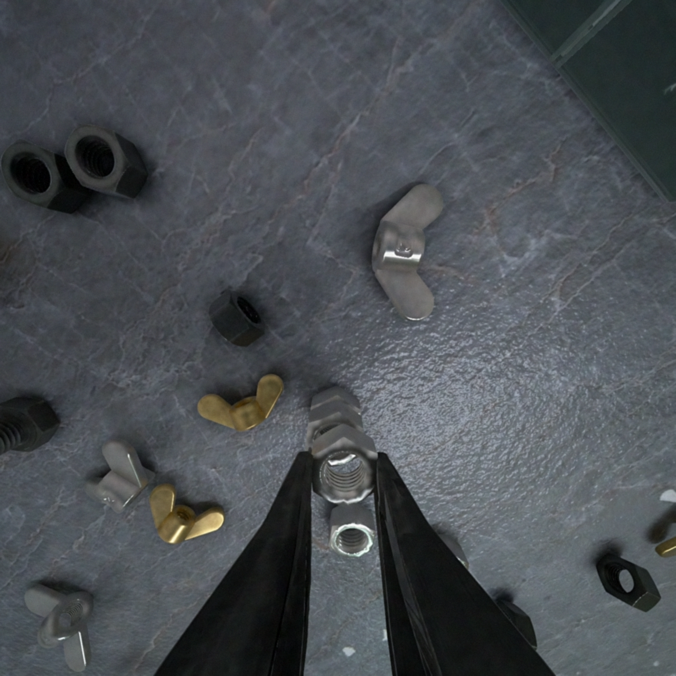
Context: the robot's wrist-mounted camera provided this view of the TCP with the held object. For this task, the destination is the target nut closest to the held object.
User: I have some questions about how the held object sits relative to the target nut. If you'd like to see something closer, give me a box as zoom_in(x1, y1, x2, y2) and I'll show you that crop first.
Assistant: zoom_in(260, 360, 400, 500)
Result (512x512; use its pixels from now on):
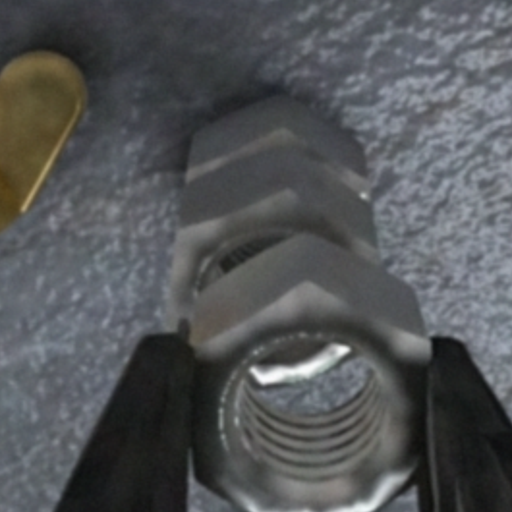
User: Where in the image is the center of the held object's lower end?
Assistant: (307,344)
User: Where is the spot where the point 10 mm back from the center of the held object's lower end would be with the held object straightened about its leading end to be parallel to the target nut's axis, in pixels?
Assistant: (310,411)
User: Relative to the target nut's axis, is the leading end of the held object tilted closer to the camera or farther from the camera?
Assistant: farther
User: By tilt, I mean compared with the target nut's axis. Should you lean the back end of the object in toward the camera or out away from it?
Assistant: away
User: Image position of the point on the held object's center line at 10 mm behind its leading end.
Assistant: (310,401)
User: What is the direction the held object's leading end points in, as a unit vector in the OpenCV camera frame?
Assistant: [-0.01, -0.12, 0.99]
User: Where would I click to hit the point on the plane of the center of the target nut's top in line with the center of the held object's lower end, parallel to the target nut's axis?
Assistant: (305,313)
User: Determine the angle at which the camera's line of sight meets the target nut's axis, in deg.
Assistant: 35°
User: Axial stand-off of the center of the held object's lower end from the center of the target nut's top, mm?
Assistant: 5.4 mm
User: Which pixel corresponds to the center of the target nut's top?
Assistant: (270,299)
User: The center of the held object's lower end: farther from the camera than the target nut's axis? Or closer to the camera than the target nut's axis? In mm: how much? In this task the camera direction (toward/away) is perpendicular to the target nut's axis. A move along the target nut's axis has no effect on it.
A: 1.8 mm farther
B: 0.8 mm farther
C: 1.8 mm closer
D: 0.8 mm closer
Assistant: A
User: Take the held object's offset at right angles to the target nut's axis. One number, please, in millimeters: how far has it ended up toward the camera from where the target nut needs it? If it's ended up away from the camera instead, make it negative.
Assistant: -1.8 mm
